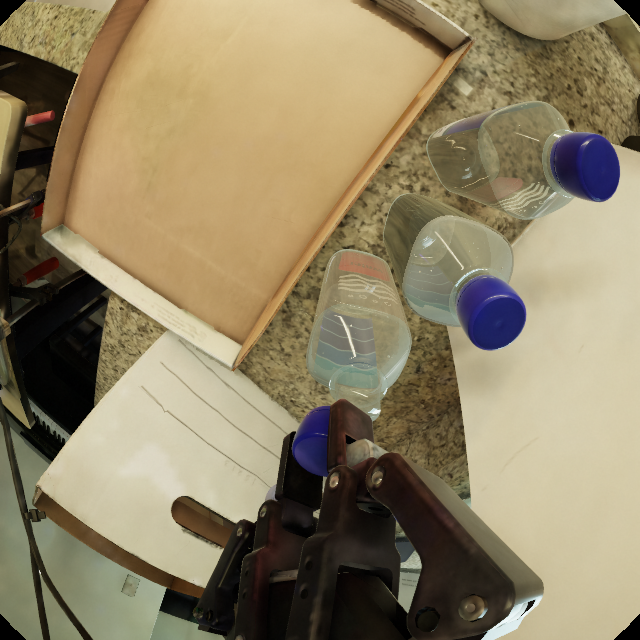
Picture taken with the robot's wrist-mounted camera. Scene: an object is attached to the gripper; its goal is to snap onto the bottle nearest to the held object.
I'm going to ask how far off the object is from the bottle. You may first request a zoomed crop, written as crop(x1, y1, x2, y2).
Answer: crop(230, 340, 400, 510)
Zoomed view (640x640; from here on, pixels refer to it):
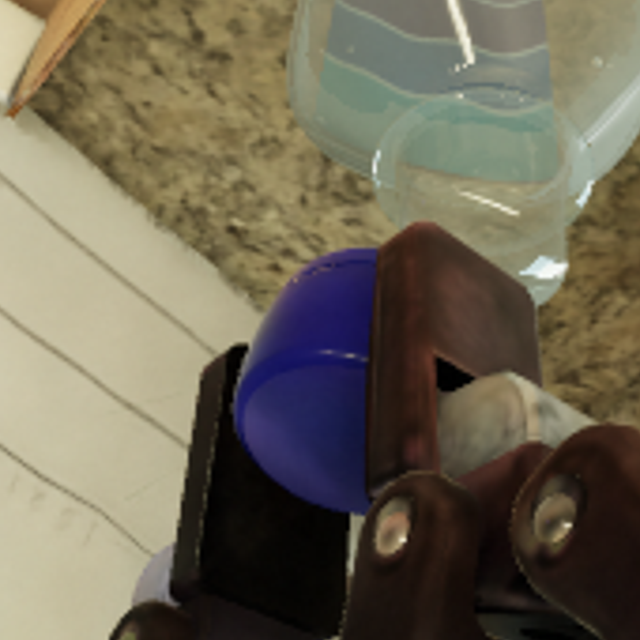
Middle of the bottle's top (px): x=482, y=269
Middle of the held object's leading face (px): x=382, y=329
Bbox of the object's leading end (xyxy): [277, 243, 490, 405]
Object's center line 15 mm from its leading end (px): x=359, y=406
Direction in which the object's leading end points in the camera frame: [0.22, -0.34, 0.91]
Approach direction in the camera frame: [0.09, -0.50, 0.86]
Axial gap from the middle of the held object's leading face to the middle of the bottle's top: 9.6 mm
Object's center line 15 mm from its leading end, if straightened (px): x=374, y=420
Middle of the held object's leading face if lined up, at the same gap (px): x=482, y=322
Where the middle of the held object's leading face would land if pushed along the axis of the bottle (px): x=387, y=276
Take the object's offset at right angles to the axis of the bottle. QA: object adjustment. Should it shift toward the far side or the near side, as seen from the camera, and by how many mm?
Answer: Near side, 2.2 mm
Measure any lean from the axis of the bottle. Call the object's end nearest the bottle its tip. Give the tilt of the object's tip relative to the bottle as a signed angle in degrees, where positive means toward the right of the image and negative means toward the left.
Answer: +7°
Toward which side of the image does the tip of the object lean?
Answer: Right
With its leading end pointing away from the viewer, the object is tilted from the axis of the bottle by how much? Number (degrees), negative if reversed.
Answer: +10
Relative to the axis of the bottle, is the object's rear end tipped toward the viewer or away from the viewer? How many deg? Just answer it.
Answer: 10° toward
